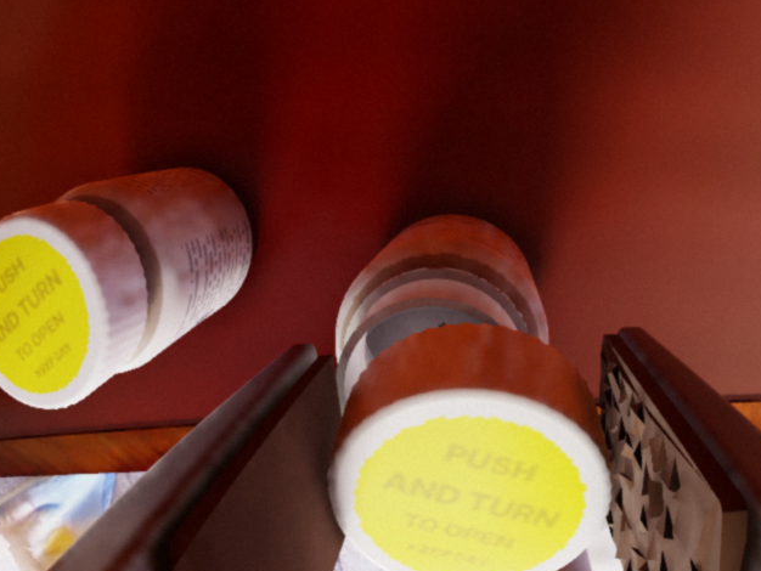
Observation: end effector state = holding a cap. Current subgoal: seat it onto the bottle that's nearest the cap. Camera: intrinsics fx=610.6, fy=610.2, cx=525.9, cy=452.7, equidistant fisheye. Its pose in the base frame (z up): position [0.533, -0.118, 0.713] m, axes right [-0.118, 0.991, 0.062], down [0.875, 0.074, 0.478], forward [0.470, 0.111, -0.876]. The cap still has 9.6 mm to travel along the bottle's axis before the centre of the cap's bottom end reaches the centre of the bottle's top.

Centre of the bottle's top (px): [430, 392]
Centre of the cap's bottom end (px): [471, 436]
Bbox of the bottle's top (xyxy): [336, 298, 528, 476]
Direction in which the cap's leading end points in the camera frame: [-0.06, -0.64, 0.76]
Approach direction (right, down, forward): [-0.06, -0.48, 0.88]
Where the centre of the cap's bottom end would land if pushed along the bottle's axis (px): [472, 409]

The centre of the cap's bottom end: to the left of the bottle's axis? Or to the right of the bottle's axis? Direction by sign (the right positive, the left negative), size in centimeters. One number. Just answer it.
0.69

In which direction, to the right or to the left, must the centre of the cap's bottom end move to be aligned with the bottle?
Left

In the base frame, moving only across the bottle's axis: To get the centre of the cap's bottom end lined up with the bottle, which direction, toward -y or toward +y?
-y

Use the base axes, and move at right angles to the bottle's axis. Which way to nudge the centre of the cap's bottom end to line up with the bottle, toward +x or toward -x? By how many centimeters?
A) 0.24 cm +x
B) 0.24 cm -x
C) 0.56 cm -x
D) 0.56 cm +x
B

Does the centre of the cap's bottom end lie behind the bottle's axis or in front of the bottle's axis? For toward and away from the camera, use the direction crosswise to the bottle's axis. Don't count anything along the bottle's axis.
Behind

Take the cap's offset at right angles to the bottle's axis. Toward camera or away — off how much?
2.1 mm away from the camera.

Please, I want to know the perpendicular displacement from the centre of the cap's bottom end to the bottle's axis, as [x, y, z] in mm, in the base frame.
[-2.4, -6.8, 0.0]

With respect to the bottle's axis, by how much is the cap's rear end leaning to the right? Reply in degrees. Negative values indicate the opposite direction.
2

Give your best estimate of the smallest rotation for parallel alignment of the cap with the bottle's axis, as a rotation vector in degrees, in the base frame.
[1, -11, 0]

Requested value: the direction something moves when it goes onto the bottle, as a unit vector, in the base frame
[0.00, 0.00, -1.00]

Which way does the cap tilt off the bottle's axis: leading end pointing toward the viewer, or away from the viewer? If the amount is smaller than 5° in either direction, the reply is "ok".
Toward
